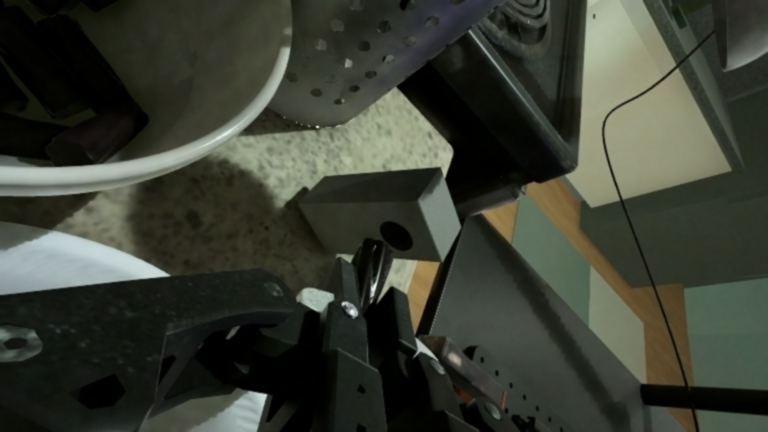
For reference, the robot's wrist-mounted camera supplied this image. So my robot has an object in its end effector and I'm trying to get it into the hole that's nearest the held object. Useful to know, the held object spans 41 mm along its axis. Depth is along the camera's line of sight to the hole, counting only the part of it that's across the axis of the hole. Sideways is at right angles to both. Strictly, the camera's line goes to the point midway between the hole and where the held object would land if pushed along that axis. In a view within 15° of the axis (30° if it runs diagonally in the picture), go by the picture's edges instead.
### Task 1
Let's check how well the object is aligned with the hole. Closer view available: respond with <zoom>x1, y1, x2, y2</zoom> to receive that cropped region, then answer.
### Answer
<zoom>280, 130, 480, 330</zoom>
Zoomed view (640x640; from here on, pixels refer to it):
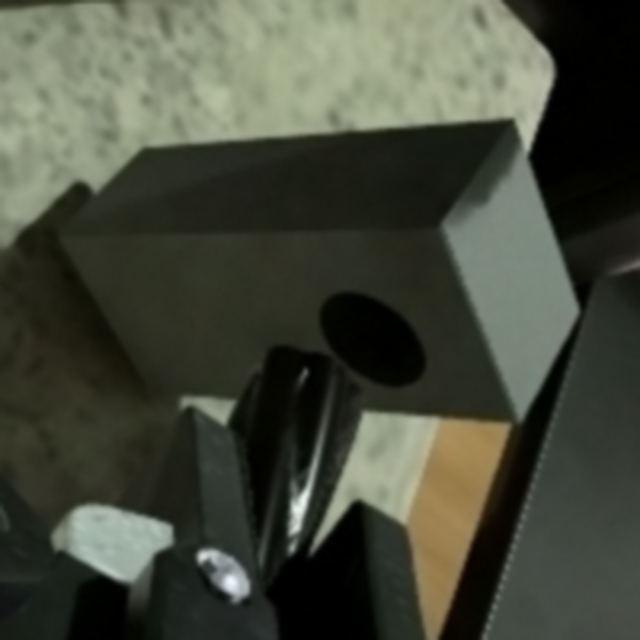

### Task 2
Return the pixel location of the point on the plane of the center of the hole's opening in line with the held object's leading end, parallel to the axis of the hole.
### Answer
(380, 283)

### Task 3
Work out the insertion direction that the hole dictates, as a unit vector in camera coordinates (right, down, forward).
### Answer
[0.47, -0.62, 0.63]

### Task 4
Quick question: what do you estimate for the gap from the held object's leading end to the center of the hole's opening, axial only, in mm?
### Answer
20.8

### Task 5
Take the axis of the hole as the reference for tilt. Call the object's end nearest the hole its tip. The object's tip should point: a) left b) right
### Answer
b

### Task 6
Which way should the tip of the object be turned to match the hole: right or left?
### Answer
Right

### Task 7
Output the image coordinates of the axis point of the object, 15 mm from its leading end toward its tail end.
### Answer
(274, 472)

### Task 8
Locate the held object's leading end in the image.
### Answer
(310, 382)

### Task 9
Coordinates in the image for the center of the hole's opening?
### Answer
(371, 340)

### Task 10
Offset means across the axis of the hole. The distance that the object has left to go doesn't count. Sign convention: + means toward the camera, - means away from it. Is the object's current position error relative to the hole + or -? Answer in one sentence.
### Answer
The error is +.

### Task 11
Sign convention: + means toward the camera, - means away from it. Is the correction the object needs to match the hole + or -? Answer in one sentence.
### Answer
The correction is -.

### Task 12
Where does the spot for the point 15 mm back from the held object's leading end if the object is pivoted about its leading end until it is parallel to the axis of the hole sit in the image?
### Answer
(253, 464)

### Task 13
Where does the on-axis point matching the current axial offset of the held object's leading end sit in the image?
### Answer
(305, 438)
